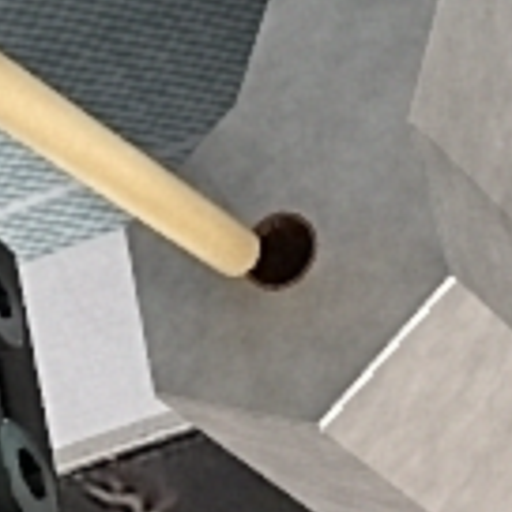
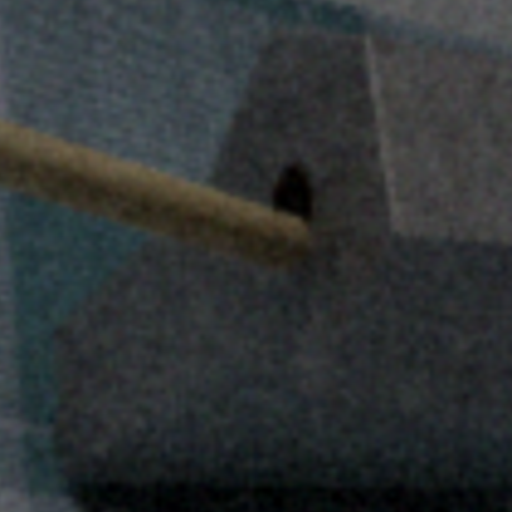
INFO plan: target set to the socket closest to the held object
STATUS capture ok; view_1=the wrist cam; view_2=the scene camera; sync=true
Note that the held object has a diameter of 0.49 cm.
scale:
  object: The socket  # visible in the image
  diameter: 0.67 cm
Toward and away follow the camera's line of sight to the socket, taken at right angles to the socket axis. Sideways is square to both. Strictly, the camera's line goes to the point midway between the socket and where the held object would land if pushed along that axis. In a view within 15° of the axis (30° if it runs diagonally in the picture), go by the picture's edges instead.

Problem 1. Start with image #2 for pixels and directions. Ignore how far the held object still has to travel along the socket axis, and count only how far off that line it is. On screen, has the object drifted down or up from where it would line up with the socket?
Down
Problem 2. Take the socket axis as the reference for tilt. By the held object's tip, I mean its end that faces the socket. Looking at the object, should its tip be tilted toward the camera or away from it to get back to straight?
toward
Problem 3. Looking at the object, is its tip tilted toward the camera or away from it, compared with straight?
away
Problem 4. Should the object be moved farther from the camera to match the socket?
Yes
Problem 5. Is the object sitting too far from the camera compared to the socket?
No
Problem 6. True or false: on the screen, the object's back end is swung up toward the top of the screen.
True
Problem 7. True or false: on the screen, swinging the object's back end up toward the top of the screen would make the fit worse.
True
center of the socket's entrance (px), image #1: [279, 250]
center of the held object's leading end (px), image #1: [236, 251]
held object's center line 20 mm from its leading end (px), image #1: [150, 192]
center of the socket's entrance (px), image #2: [291, 207]
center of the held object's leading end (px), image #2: [296, 247]
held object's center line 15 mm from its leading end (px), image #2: [147, 200]
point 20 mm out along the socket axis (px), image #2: [78, 186]
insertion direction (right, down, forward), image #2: [0.86, 0.07, 0.50]
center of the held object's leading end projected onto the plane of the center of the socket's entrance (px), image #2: [301, 247]
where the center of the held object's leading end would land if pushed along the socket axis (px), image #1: [238, 253]
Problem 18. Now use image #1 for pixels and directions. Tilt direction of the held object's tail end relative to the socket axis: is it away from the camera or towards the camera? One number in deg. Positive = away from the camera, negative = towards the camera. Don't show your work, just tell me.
-11
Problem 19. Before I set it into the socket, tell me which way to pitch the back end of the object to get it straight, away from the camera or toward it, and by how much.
Away from the camera by 11°
